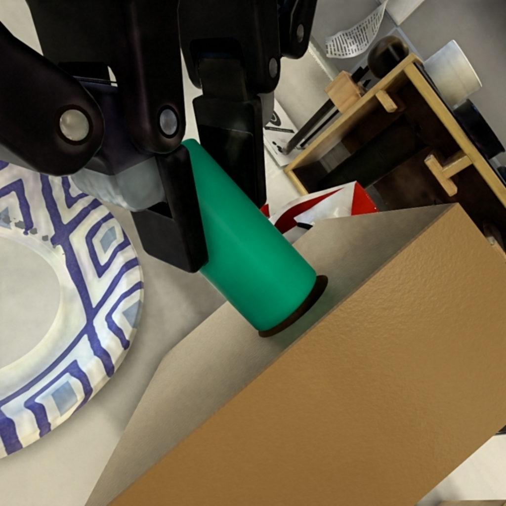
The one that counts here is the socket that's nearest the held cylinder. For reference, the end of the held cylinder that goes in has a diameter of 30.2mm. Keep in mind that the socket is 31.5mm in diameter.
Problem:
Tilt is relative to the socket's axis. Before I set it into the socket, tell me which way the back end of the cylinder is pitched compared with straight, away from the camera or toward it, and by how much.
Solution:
Toward the camera by 3°
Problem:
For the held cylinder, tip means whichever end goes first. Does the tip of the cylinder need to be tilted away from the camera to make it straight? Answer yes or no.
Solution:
no
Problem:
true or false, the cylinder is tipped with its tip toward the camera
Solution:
false
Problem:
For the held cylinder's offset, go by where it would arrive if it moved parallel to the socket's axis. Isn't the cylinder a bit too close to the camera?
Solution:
No
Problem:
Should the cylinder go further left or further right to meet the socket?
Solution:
right
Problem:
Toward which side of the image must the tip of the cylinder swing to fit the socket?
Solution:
Left
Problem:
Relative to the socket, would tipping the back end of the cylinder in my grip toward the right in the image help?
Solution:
Yes
